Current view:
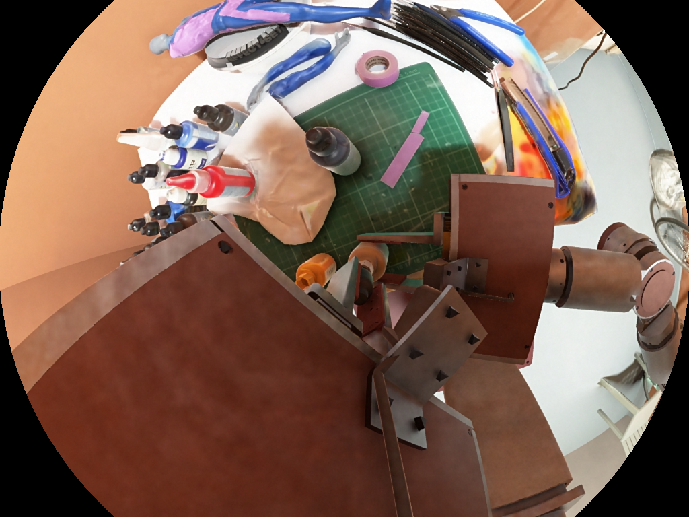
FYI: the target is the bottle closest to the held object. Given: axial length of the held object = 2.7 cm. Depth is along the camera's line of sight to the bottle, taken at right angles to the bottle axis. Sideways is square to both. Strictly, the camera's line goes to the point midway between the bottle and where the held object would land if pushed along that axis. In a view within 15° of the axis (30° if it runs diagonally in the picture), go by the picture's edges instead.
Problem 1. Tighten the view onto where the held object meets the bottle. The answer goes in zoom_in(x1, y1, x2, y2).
zoom_in(320, 240, 420, 340)
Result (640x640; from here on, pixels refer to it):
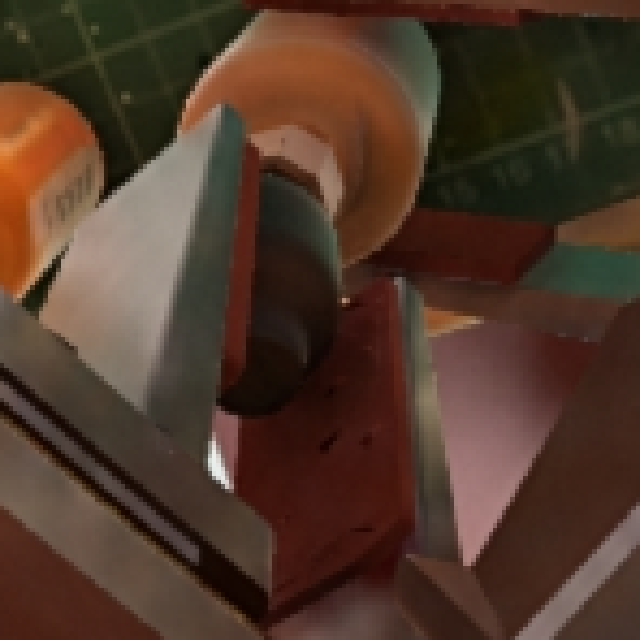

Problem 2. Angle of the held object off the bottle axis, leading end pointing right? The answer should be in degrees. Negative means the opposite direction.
-12

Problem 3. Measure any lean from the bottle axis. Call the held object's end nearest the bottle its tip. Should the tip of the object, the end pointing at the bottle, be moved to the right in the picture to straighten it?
Yes

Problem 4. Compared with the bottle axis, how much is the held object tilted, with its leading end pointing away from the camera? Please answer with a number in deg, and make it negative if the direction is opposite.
-3

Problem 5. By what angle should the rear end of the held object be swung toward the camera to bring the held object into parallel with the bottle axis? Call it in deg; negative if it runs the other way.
3
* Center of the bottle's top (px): [269, 213]
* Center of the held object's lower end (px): [250, 251]
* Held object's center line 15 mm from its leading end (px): [250, 316]
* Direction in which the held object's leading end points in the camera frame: [0.05, -0.36, 0.93]
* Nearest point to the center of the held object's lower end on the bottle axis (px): [248, 254]
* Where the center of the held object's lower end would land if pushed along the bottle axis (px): [271, 210]
